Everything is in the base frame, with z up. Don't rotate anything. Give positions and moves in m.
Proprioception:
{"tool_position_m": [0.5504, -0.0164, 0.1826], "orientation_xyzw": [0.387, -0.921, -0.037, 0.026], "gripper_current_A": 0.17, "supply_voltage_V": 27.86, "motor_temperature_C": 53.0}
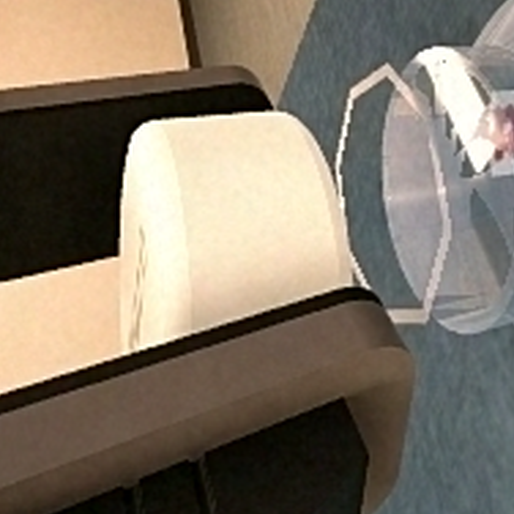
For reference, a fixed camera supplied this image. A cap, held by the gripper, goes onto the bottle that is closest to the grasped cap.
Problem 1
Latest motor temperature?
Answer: 53.0 C

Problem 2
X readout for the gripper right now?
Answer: 0.5504
